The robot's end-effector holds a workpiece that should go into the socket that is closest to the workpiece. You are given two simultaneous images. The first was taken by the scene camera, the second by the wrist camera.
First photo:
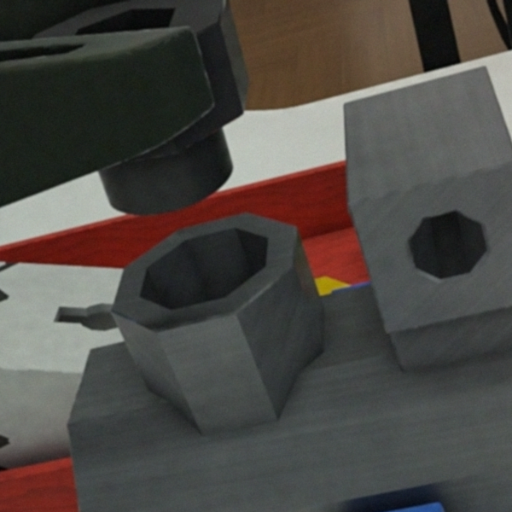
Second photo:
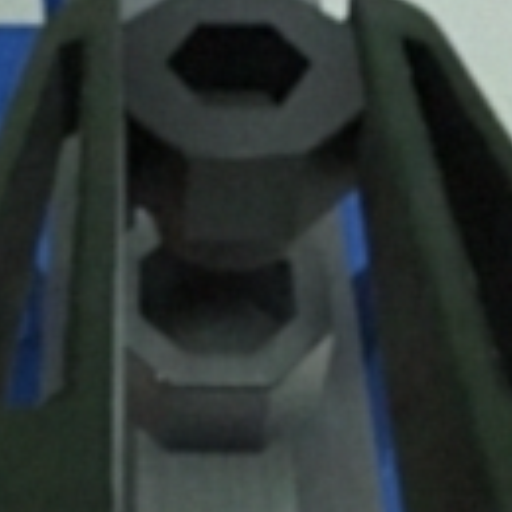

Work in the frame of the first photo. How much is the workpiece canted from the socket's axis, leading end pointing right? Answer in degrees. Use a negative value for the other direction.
-4
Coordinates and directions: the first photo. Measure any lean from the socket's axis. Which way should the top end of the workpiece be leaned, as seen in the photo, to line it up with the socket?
Left
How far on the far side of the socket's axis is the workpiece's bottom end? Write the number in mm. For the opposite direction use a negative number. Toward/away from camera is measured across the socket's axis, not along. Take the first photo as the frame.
-0.5
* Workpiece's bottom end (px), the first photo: x=171, y=183
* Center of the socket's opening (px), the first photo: x=204, y=267
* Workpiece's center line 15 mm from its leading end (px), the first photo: x=136, y=75
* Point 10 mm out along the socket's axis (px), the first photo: x=179, y=205
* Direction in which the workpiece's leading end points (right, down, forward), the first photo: [0.22, 0.81, 0.54]
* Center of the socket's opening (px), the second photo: x=216, y=287
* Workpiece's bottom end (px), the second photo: x=227, y=211
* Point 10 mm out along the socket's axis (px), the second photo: x=221, y=233
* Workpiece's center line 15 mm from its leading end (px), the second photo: x=235, y=108
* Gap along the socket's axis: 13.5 mm
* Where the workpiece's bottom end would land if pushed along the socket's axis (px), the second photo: x=220, y=285
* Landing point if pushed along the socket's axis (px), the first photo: x=205, y=268
